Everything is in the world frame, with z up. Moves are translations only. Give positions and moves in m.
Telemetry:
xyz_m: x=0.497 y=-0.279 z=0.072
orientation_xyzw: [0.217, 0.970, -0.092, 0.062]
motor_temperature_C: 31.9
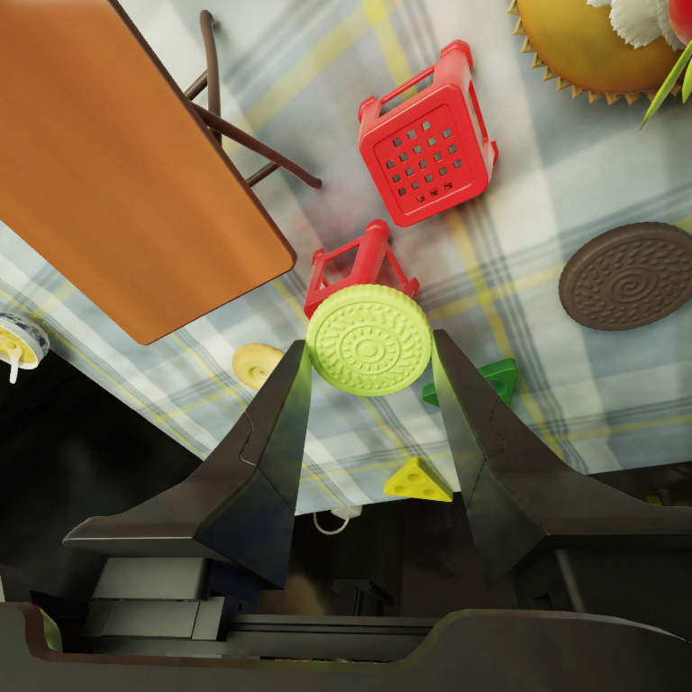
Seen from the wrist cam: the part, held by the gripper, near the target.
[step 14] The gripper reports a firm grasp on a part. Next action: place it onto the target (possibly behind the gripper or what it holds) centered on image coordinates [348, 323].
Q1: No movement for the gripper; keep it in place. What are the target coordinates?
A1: x=0.497 y=-0.279 z=0.072

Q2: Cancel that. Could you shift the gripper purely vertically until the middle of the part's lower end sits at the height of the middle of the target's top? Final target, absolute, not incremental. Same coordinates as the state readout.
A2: x=0.497 y=-0.279 z=0.065
